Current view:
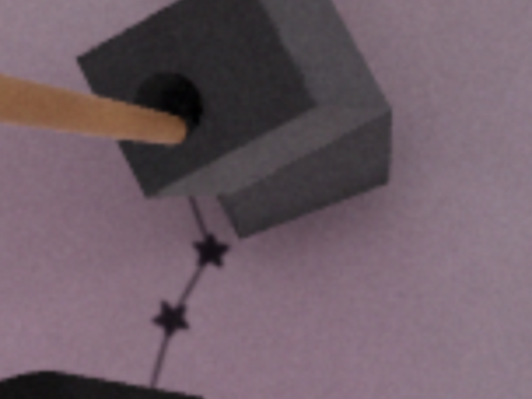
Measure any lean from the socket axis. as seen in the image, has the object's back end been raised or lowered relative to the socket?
it's been raised.
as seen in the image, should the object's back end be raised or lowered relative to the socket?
it should be lowered.
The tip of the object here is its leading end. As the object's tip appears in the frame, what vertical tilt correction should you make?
Tip tilted up
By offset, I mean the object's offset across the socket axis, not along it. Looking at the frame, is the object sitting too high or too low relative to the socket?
Too low
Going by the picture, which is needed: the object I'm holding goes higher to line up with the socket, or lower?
higher
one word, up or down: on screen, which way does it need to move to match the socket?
up
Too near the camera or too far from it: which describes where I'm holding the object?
Too near the camera.
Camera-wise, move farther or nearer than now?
Farther
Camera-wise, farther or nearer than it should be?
Nearer
